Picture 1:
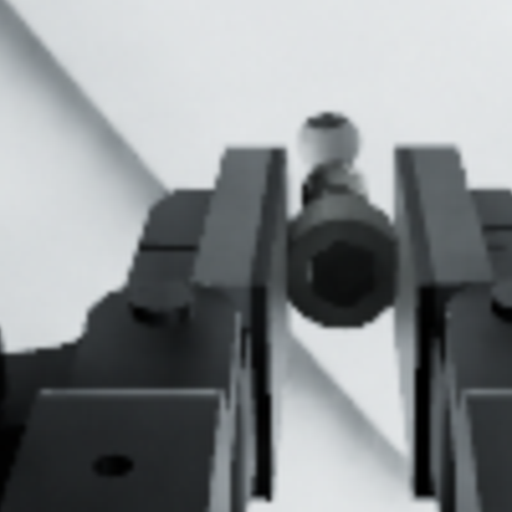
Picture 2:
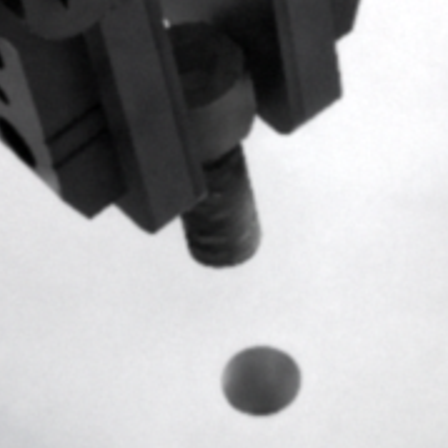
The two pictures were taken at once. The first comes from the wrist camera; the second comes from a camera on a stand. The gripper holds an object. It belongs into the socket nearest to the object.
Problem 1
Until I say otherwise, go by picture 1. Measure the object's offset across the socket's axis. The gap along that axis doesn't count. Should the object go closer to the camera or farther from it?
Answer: Farther
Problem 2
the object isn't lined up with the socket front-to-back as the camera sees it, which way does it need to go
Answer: back, away from the camera
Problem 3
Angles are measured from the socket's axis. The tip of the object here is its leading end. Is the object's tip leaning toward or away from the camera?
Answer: It's leaning away from the camera.
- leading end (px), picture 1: x=334, y=191
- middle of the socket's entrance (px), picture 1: x=327, y=143
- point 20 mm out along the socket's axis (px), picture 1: x=332, y=211
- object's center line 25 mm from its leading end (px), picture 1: x=341, y=264
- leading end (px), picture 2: x=225, y=242
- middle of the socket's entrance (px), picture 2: x=260, y=380
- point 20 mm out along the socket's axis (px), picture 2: x=252, y=287
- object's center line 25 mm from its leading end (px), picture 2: x=188, y=87
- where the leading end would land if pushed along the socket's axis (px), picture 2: x=235, y=353
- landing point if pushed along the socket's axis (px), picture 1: x=329, y=112
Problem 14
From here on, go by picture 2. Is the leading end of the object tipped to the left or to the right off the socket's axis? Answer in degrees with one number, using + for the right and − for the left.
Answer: +5
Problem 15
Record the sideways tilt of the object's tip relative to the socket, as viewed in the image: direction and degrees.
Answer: Right, 5°
